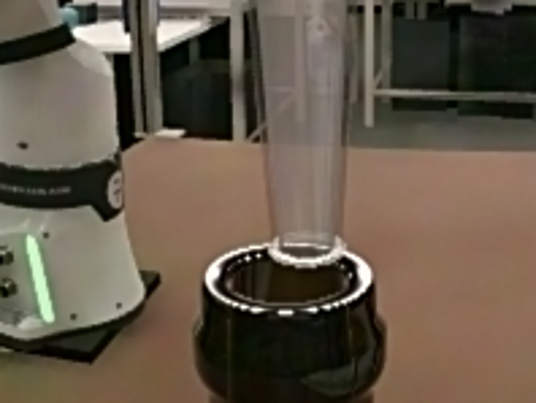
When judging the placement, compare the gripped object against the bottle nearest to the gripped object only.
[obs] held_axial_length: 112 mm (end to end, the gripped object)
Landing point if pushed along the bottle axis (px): [307, 284]
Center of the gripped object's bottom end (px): [307, 253]
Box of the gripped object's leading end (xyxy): [268, 238, 346, 269]
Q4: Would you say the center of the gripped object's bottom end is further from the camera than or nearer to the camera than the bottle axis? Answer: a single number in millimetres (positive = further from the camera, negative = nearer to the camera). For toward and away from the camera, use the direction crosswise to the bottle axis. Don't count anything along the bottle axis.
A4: -3.7
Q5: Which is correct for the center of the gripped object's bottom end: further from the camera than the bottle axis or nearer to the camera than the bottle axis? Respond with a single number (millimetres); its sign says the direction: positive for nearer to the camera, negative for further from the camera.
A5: 3.7
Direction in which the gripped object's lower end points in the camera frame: [0.00, 0.99, 0.17]
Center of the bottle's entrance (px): [287, 275]
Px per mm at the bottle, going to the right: 6.1
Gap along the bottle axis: 5.5 mm
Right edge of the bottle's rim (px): [349, 274]
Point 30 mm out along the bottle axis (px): [283, 98]
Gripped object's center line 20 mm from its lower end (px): [304, 131]
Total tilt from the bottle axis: 1°
